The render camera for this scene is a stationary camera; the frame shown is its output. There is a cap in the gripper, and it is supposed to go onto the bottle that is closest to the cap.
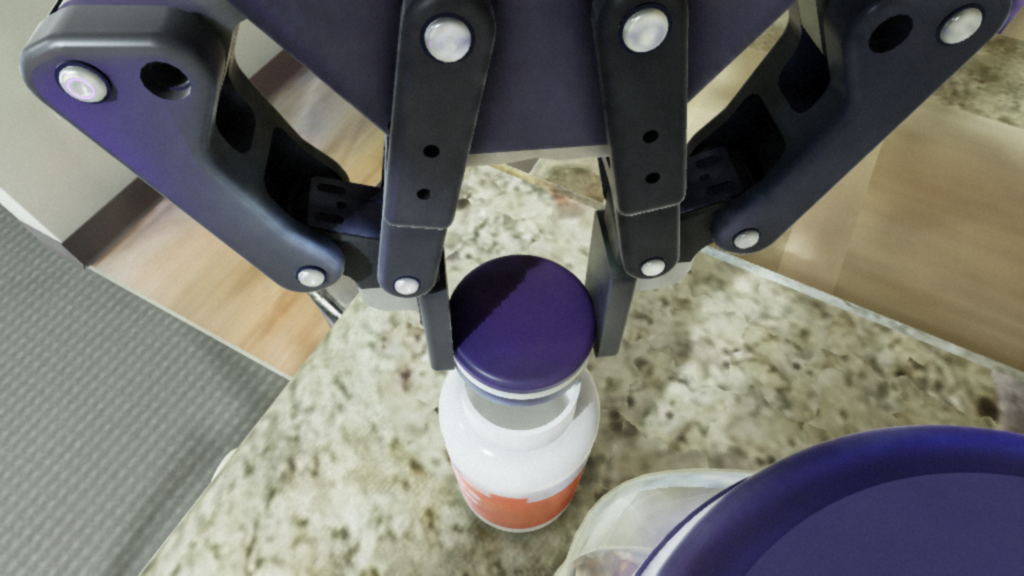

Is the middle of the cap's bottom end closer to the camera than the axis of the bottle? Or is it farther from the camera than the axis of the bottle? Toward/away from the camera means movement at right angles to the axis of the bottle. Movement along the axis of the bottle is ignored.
farther

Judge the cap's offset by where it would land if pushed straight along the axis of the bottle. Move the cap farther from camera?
No
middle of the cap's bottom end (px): x=520, y=339
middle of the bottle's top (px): x=519, y=376
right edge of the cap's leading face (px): x=590, y=341
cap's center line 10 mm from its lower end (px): x=521, y=323
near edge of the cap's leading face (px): x=518, y=407
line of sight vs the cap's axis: 26°
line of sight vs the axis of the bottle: 23°
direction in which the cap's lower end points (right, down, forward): [-0.02, 0.51, 0.86]
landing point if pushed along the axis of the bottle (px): x=519, y=344
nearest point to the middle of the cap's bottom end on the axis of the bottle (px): x=519, y=371
